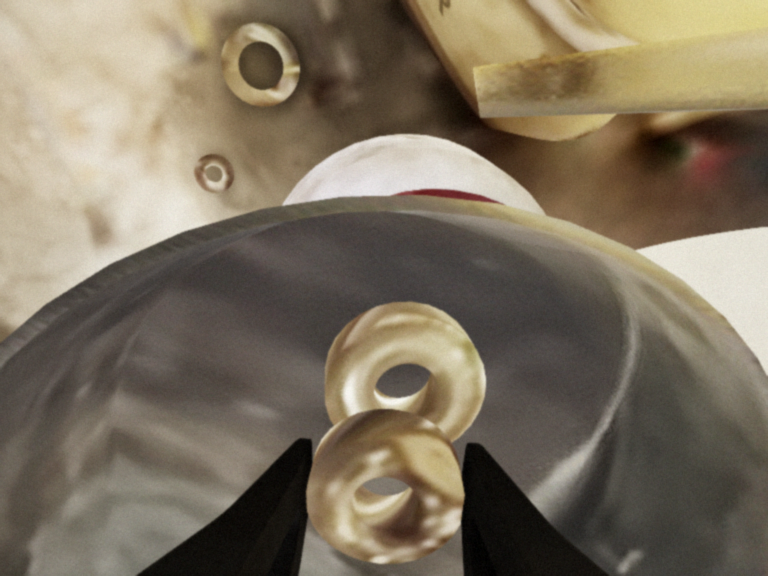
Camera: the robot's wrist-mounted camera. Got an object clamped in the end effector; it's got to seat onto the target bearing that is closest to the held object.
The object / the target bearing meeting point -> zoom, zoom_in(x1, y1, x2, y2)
zoom_in(220, 210, 570, 560)
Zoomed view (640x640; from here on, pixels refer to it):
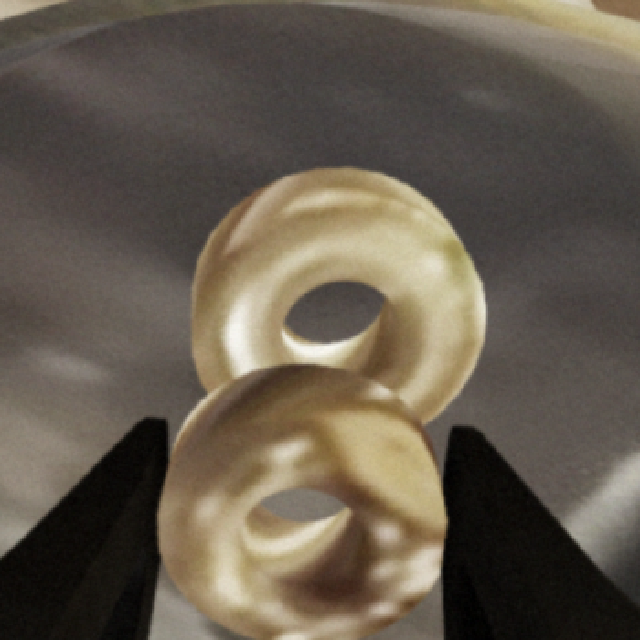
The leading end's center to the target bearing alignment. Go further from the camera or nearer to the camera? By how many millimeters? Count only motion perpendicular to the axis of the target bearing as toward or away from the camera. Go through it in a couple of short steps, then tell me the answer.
Leading end at [304, 478], target bearing at [341, 333]
Gap along the axis ≈ 11.8 mm
Pushed straight on, it lands at [295, 419]
Its miss has a component of 74.9 px further from the camera
Scale that way ≈ 6.18 px/mm
Offset = 74.9 / 6.18 = 12.1 mm
Answer: nearer, 12.1 mm
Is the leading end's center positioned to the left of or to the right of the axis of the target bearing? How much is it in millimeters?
left, 8.6 mm
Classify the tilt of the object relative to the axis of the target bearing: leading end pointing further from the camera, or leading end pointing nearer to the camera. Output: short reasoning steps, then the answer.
Leading end at [304, 478]
10 mm back along its center line: [301, 537]
If it were straight, that would be at [313, 537]
The difference has a component of 1.9 px nearer to the camera
At about 6.75 px/mm, that's 1.9 / 6.75 = 0.3 mm
Its back end leans asin(0.3 / 10) = 2° that way, so its leading end points further from the camera
Answer: further
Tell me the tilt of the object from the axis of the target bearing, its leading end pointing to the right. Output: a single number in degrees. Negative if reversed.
8
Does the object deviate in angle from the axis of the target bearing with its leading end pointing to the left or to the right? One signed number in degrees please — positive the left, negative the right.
-8
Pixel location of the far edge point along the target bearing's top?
[364, 452]
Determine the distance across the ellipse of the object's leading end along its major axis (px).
267 px
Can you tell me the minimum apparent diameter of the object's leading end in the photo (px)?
217 px
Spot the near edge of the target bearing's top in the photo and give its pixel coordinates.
[315, 199]
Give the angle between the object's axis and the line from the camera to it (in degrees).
40°
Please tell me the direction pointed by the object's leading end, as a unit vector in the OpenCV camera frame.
[0.04, -0.34, 0.94]
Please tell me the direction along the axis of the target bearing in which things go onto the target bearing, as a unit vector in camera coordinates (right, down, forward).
[-0.10, -0.34, 0.93]
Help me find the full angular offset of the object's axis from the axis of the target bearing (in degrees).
8°
